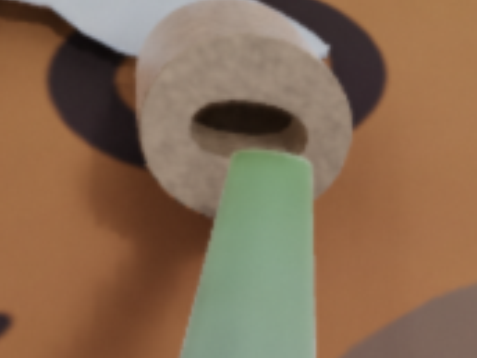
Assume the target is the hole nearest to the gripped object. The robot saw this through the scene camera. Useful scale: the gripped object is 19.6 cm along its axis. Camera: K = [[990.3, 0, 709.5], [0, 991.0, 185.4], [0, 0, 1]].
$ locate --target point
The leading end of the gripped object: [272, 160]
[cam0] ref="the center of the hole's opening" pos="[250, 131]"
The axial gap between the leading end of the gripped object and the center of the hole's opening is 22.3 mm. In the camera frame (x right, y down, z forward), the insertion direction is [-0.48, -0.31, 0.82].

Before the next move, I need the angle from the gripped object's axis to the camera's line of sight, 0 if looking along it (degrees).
16

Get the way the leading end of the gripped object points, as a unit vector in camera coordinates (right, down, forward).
[-0.37, -0.29, 0.88]

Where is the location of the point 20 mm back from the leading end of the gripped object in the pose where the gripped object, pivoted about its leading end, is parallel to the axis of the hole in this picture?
[297, 218]

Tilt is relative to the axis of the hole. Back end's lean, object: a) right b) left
b

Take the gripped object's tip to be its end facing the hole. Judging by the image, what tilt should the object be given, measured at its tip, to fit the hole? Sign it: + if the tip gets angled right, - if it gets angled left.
-7°

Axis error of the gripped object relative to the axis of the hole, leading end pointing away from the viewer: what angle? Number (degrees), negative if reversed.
3

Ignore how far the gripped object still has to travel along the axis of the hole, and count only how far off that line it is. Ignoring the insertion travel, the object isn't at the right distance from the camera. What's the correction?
Move it farther from the camera.

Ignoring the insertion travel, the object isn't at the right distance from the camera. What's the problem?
It's too close to the camera.

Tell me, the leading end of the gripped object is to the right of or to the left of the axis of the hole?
Right

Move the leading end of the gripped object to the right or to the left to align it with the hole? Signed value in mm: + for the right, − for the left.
-1.0
